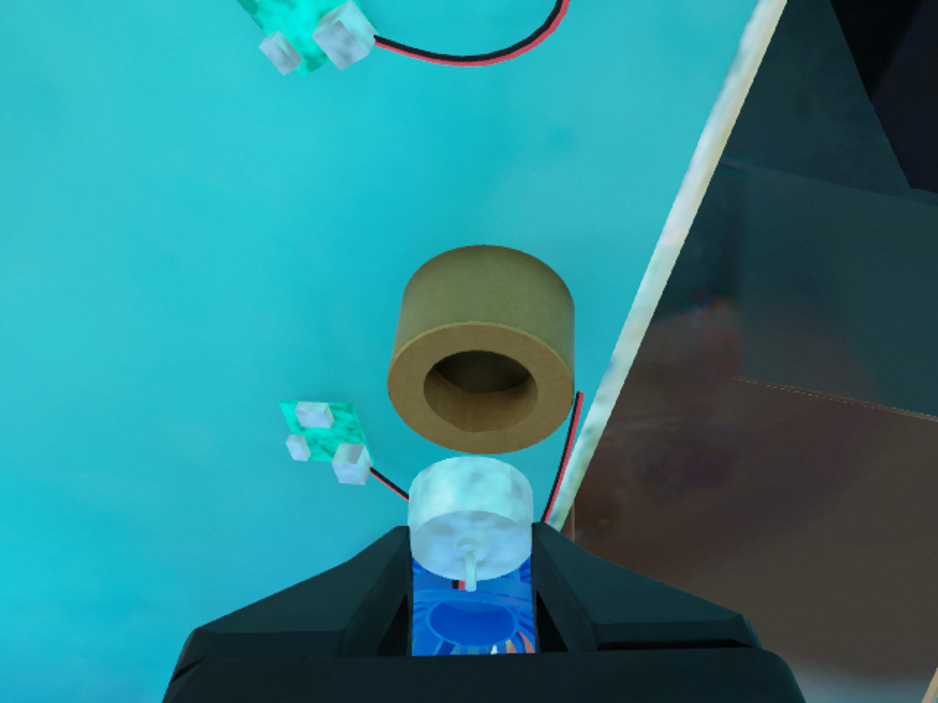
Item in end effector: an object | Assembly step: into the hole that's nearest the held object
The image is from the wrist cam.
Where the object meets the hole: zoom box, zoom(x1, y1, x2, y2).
zoom(230, 250, 650, 670)
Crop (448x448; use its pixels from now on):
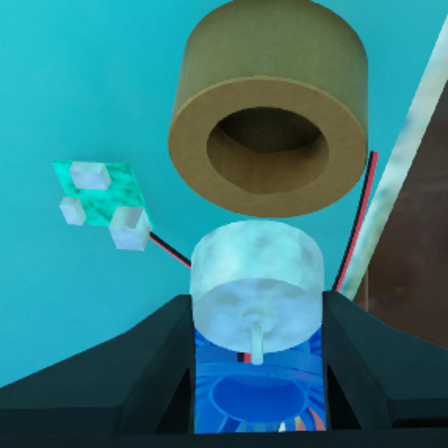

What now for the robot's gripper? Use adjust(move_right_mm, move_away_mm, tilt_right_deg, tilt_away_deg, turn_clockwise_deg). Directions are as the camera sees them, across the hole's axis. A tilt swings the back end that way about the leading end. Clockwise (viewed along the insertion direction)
adjust(-0.1, -0.3, -4, -1, 0)

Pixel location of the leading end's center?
(257, 262)

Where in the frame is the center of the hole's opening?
(267, 153)

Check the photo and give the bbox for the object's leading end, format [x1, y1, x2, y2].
[191, 220, 322, 301]

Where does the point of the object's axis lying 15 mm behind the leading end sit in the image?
(257, 331)

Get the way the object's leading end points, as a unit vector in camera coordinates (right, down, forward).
[0.00, -0.70, 0.72]

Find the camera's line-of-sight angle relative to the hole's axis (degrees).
46

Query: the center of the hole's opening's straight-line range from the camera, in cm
22.4 cm

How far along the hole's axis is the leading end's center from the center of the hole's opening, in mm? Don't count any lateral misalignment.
27.6 mm

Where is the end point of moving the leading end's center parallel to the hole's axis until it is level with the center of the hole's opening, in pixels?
(267, 154)

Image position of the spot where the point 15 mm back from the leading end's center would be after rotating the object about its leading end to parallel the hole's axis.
(250, 330)
